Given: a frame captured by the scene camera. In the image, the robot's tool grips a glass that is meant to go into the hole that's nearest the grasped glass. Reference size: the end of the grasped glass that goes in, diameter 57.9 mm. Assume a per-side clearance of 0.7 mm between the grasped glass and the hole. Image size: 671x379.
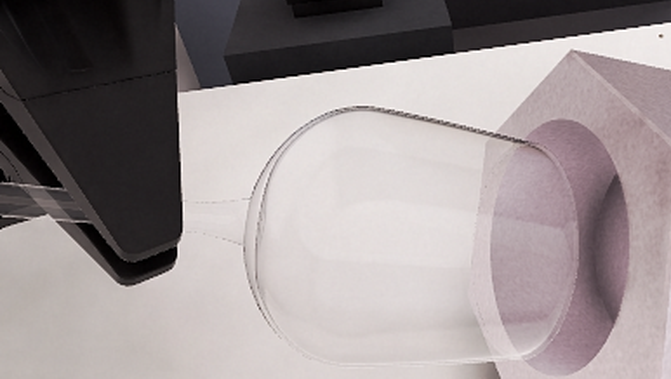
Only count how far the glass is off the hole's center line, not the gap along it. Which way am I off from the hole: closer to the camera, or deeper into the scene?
Deeper into the scene.
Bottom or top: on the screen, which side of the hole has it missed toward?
bottom
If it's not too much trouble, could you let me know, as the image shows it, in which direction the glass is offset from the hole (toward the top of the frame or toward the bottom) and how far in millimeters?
Toward the bottom of the frame, 1.6 mm
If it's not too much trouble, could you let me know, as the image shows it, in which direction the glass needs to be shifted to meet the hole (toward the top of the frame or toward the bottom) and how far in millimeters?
Toward the top of the frame, 1.6 mm
